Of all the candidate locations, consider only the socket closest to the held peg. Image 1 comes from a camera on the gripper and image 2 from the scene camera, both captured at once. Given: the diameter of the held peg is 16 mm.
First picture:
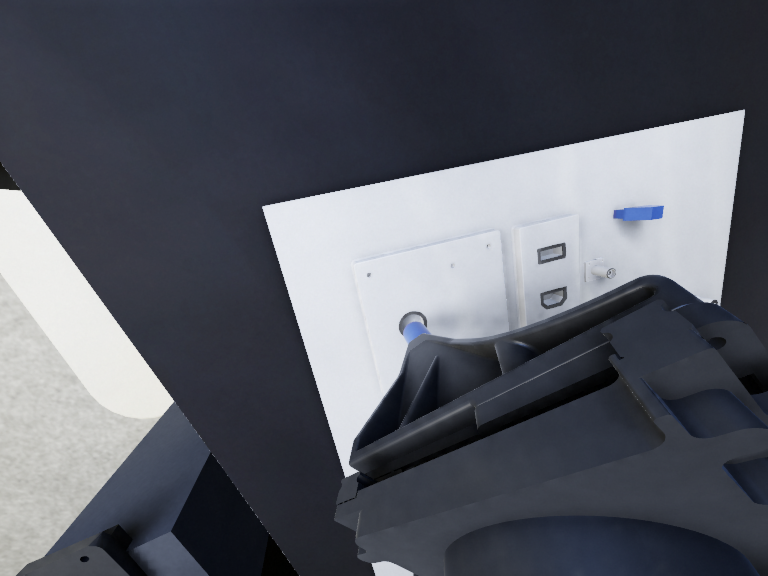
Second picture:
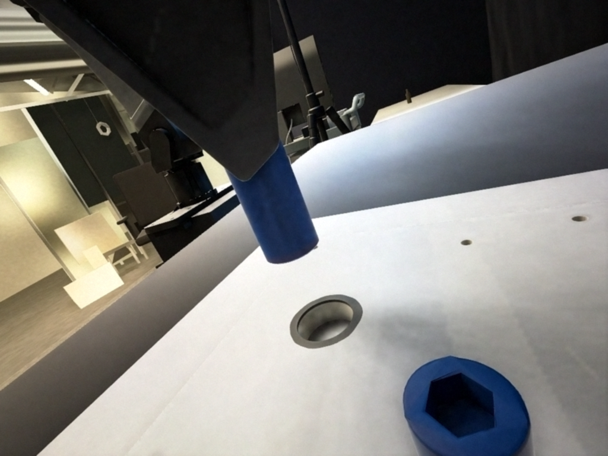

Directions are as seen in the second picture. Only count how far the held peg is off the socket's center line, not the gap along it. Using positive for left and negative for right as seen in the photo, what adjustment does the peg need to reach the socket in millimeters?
-0.7 mm
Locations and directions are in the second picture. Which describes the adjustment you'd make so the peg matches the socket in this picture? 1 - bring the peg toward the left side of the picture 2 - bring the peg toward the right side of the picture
2
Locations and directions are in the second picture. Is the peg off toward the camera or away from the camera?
away from the camera
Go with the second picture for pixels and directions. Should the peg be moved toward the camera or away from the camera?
toward the camera
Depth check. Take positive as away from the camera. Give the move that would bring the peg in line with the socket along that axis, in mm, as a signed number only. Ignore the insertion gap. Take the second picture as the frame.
-6.1
